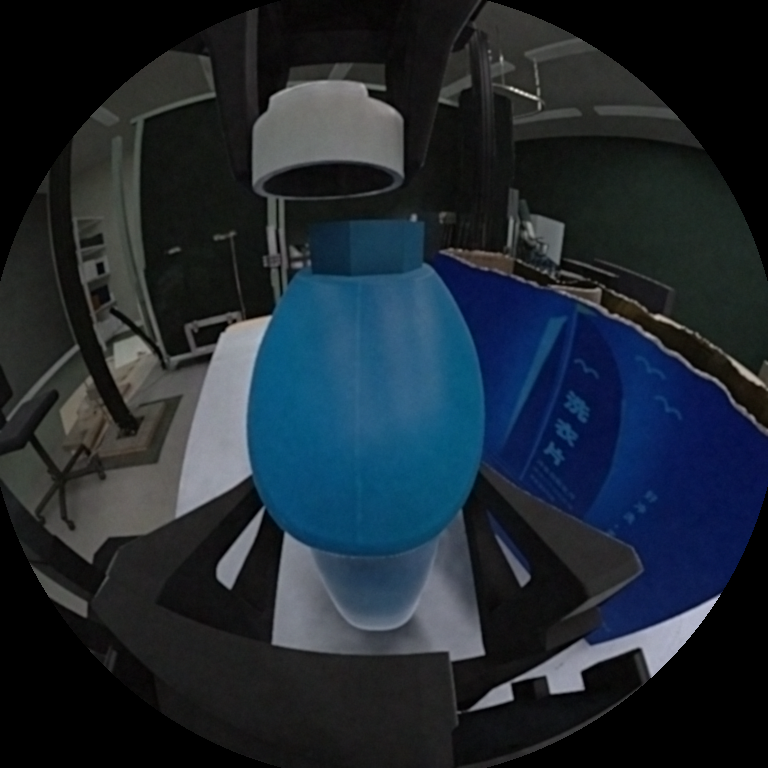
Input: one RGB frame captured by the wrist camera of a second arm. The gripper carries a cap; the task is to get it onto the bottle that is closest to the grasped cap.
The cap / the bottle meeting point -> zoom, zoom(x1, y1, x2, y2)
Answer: zoom(160, 0, 490, 330)
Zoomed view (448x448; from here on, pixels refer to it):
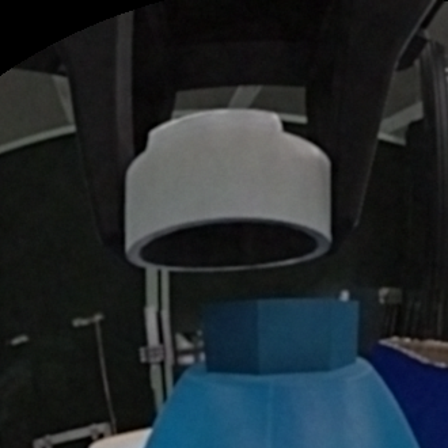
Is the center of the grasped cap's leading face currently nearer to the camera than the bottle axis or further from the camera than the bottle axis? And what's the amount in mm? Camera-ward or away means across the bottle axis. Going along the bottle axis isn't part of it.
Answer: Unclear from this view: probably between 12 mm nearer and 4 mm further. I'd look again from closer, or from another side.
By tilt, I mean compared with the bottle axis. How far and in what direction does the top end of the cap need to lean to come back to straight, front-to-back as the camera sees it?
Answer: 6° toward the camera
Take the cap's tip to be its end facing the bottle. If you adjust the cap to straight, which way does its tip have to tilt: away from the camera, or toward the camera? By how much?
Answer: Away from the camera, 6 degrees
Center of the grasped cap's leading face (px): [228, 250]
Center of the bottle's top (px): [276, 300]
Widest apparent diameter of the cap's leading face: 203 px
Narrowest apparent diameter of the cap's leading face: 50 px
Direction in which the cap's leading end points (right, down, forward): [0.01, 0.89, 0.46]
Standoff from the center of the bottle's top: 9 mm
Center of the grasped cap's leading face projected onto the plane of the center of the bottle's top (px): [230, 302]
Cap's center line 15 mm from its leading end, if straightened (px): [228, 167]
